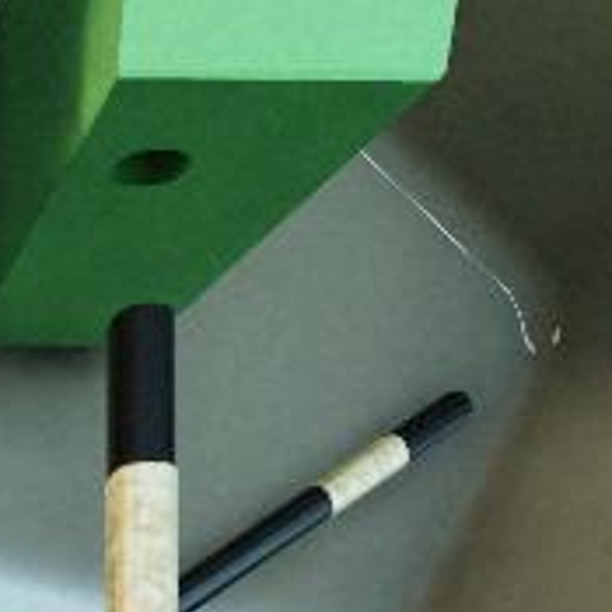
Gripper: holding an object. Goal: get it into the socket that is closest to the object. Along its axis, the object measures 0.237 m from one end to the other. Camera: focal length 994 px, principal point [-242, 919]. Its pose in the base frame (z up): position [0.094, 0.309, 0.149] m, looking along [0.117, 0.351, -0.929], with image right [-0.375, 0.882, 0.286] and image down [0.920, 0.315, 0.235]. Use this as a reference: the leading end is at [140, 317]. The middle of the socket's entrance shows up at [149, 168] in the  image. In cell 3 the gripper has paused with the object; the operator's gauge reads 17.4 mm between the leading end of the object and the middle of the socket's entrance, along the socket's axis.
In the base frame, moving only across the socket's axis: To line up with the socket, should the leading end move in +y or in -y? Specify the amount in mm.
+y, 2.1 mm
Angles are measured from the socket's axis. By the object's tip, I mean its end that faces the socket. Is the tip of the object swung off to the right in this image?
No.
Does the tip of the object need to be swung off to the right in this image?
Yes.
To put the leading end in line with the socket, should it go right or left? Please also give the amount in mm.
left, 0.7 mm
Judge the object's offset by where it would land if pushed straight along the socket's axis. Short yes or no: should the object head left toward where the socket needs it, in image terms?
Yes
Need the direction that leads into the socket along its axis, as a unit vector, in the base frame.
[-0.93, -0.37, 0.00]
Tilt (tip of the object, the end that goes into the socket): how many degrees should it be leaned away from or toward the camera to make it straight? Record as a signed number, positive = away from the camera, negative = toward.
-13°
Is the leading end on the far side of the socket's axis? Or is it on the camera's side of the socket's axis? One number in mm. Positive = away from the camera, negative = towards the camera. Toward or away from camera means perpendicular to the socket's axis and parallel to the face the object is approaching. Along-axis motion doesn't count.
-4.9
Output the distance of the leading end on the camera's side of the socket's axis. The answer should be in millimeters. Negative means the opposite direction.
+4.9
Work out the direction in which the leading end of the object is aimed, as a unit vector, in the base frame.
[-0.92, -0.32, -0.23]
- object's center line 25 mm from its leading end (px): [140, 528]
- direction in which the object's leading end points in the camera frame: [0.00, -1.00, 0.00]
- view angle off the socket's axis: 68°
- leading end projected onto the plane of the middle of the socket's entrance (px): [157, 147]
